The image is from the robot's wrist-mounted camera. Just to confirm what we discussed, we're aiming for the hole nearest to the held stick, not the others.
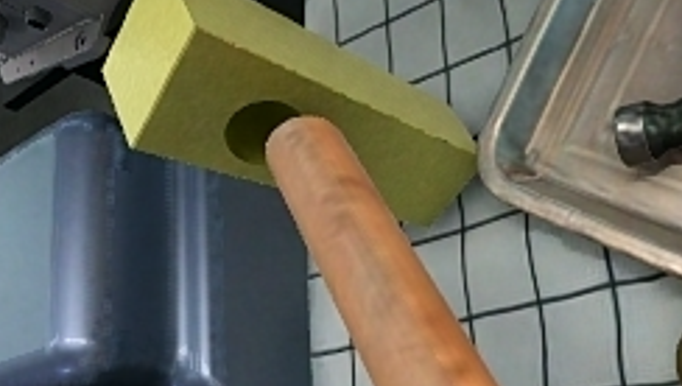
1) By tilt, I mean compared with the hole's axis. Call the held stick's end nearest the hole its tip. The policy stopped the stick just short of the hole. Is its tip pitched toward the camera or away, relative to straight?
Its tip is pitched away from the camera.

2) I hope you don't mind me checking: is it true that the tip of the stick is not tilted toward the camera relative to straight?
Yes

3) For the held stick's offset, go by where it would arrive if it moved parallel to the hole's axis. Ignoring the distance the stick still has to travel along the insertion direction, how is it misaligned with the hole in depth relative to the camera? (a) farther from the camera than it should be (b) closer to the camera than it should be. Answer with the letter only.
b

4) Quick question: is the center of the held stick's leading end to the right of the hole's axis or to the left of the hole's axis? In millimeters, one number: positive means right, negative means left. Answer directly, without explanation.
9.5

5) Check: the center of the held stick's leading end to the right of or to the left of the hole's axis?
Right

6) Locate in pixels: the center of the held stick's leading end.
[306, 150]

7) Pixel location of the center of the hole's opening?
[267, 134]

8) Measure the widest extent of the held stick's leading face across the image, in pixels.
81 px

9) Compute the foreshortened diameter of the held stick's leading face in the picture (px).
69 px

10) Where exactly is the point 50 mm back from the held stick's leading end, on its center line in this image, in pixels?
[353, 236]

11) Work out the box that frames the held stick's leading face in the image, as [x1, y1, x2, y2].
[264, 114, 345, 183]

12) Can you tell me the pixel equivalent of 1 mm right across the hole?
2.8

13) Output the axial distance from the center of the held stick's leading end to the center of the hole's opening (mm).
19.0 mm

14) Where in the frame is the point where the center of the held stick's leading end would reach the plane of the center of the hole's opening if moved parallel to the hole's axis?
[288, 116]

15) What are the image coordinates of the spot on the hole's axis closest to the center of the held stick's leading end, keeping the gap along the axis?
[285, 169]
